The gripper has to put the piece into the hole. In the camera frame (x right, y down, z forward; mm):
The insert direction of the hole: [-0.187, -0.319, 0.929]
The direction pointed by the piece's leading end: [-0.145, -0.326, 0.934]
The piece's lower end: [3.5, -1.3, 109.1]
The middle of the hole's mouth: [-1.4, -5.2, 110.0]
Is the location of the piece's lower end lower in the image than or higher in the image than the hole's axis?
lower
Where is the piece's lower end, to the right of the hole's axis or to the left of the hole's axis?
right
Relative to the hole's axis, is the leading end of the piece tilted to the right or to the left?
right
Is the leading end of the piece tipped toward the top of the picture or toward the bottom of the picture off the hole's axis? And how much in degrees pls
0°
